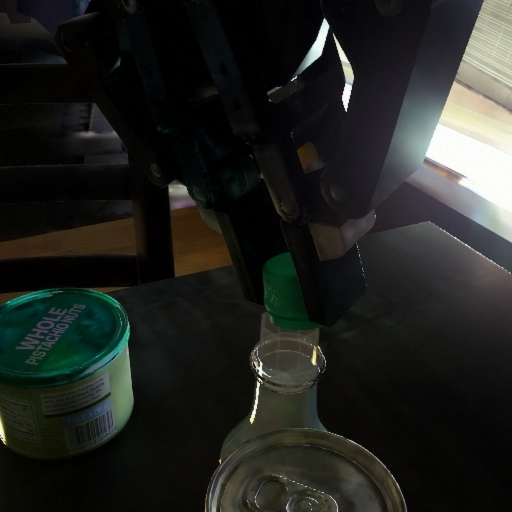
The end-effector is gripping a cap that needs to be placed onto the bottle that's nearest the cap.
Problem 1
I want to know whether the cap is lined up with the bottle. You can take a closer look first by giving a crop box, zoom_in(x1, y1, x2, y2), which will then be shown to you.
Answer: zoom_in(210, 240, 390, 420)
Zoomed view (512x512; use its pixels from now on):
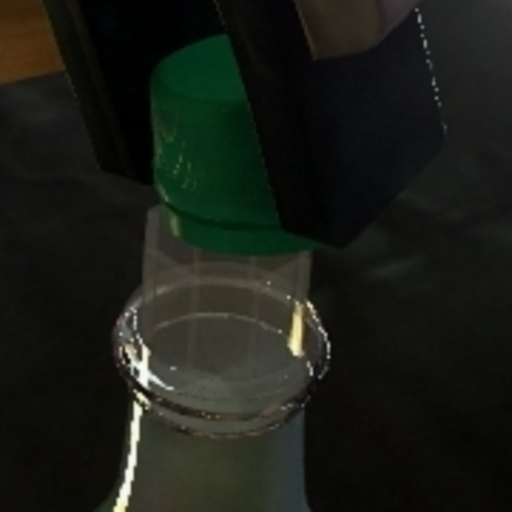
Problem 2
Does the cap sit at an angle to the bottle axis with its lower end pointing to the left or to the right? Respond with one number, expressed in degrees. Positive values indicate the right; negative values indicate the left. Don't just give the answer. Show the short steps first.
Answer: Lower end at [269, 207]
10 mm back along its center line: [263, 129]
If it were straight, that would be at [275, 136]
The difference has a component of 12.4 px to the left
At about 8.73 px/mm, that's 12.4 / 8.73 = 1.4 mm
Its back end leans asin(1.4 / 10) = 8° that way, so its lower end points to the right
=> 8
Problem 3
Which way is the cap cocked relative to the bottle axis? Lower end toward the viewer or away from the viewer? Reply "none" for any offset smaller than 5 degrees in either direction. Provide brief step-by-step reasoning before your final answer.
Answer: Lower end at [269, 207]
10 mm back along its center line: [263, 129]
If it were straight, that would be at [275, 136]
The difference has a component of 7.5 px away from the viewer
At about 4.72 px/mm, that's 7.5 / 4.72 = 1.6 mm
Its back end leans asin(1.6 / 10) = 9° that way, so its lower end points toward the viewer
=> Toward
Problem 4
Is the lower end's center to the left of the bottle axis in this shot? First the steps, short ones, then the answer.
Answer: Lower end at [269, 207], bottle at [228, 234]
Gap along the axis ≈ 4.4 mm
Pushed straight on, it lands at [266, 238]
Its miss has a component of 38.9 px to the right
Scale that way ≈ 8.44 px/mm
Offset = 38.9 / 8.44 = 4.6 mm
=> No
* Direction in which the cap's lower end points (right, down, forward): [0.10, 0.93, 0.34]
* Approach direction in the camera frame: [-0.03, 0.86, 0.50]
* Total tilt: 12 degrees
